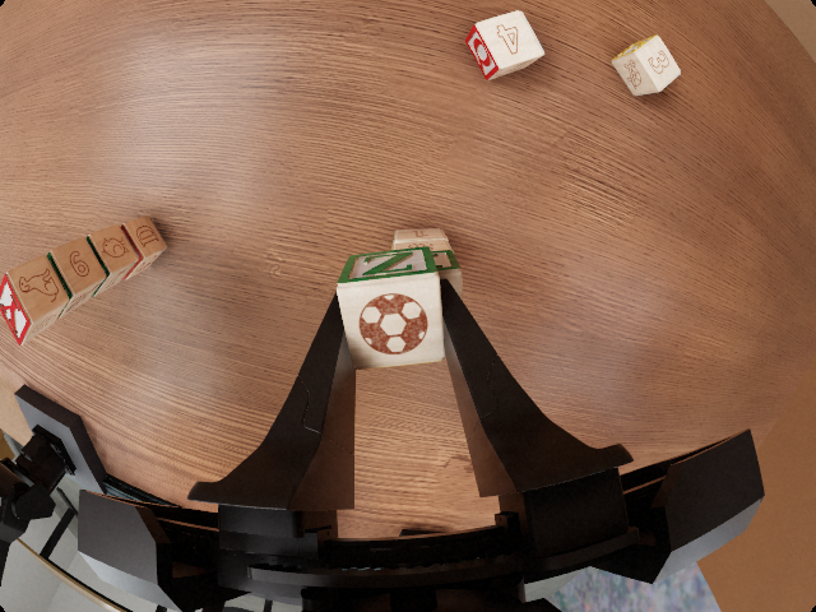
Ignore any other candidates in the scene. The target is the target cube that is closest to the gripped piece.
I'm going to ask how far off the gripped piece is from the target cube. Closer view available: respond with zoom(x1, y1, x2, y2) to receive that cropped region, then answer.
zoom(260, 150, 520, 410)
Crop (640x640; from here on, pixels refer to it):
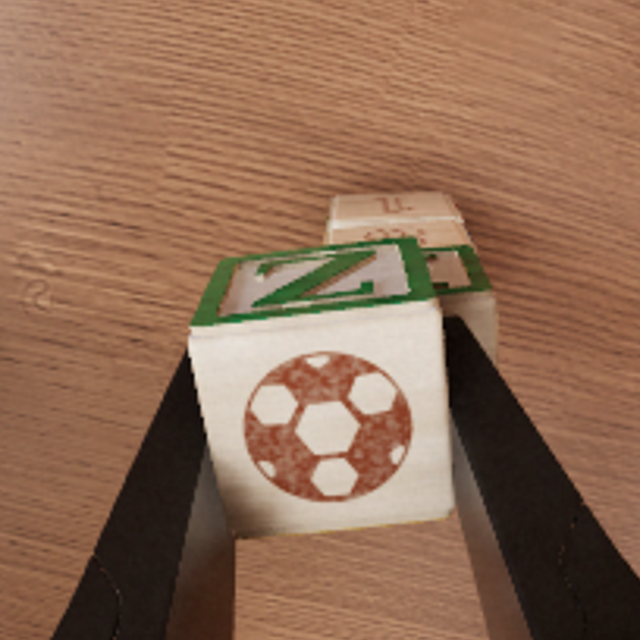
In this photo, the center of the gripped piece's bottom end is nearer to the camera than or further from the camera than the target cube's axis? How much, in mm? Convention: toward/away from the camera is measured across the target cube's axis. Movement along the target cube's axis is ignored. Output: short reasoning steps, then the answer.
Leading end at (330, 339), target cube at (407, 388)
Gap along the axis ≈ 0.9 mm
Pushed straight on, it lands at (330, 337)
Its miss has a component of 55.9 px nearer to the camera
Scale that way ≈ 6.02 px/mm
Offset = 55.9 / 6.02 = 9.3 mm
=> 9.3 mm nearer
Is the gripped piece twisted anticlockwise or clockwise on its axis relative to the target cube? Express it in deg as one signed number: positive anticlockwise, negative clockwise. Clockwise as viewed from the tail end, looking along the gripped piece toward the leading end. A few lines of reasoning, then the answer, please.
Across its leading end, its midline runs from (234, 351) to (427, 328)
Matched to the target cube, that would run from (233, 349) to (427, 330)
So it's rolled about 1° anticlockwise
=> 1
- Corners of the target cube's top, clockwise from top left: (301, 306), (498, 289), (503, 463), (323, 479)
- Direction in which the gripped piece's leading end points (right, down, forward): [-0.02, -0.41, 0.91]
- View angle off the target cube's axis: 24°
